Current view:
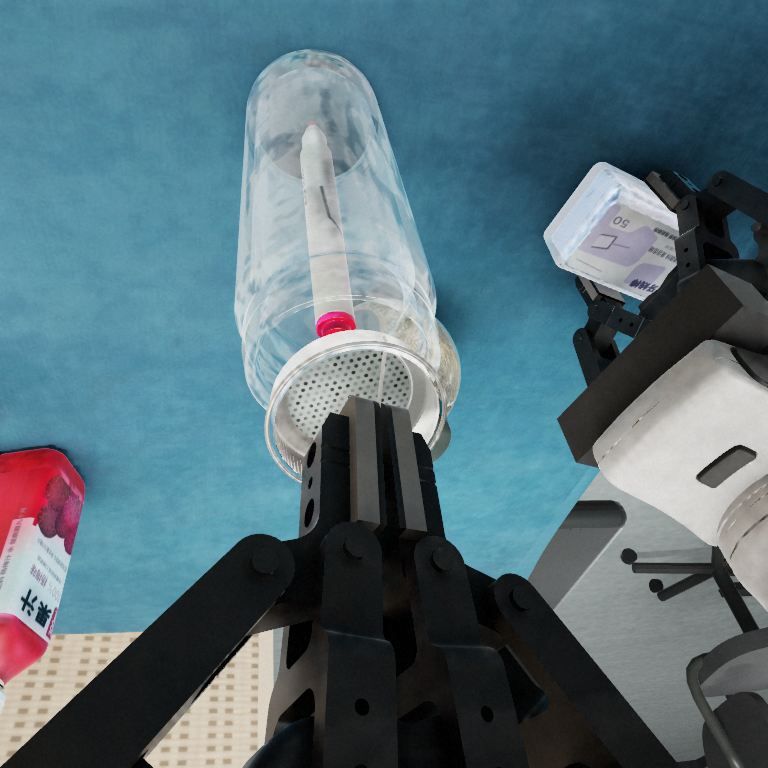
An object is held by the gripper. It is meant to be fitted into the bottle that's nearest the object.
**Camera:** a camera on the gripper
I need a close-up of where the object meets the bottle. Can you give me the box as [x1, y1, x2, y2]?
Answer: [180, 190, 550, 560]
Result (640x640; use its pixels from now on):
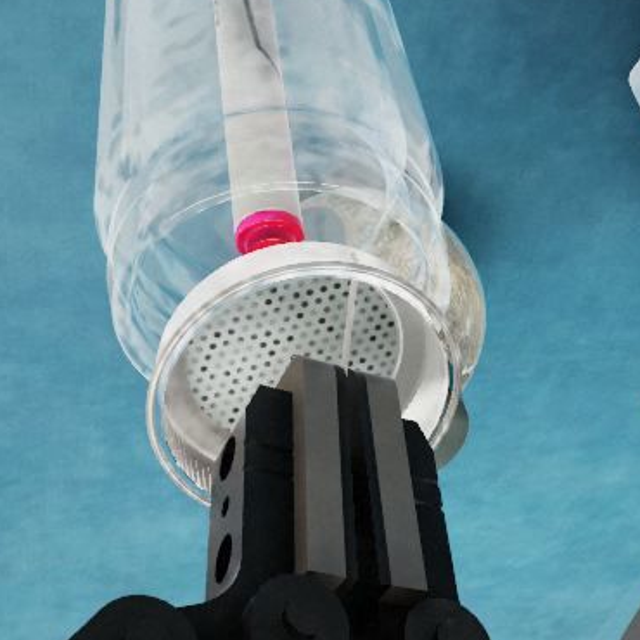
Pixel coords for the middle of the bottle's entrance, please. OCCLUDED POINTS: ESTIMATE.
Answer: [284, 313]
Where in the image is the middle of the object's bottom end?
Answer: [293, 356]
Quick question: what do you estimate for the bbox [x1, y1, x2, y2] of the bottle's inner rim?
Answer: [128, 192, 436, 411]
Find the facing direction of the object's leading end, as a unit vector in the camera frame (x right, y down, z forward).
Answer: [-0.23, -0.54, 0.81]
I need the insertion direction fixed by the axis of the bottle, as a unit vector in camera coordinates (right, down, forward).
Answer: [-0.13, -0.71, 0.69]
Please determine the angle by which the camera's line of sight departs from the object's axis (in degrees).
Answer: 35.9°
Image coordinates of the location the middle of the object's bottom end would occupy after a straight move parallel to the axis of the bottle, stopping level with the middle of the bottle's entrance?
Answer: [288, 315]
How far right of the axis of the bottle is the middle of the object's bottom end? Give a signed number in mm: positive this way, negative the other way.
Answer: 1
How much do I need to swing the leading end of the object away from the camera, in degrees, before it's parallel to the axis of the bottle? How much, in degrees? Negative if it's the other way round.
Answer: -11.6
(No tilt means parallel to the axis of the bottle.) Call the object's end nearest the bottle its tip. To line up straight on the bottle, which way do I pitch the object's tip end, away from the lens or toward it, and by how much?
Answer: Toward the lens, 11.6°
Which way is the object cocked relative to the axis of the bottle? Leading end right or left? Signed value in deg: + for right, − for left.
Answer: -6.6
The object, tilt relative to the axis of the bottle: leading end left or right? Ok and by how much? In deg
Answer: left, 6.6°
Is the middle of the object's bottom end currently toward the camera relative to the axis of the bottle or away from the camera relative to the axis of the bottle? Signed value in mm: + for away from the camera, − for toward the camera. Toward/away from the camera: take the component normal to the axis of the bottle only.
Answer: 1
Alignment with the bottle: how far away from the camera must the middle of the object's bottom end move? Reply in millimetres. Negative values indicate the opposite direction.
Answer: -1
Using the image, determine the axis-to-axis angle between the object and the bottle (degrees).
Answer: 13.3°
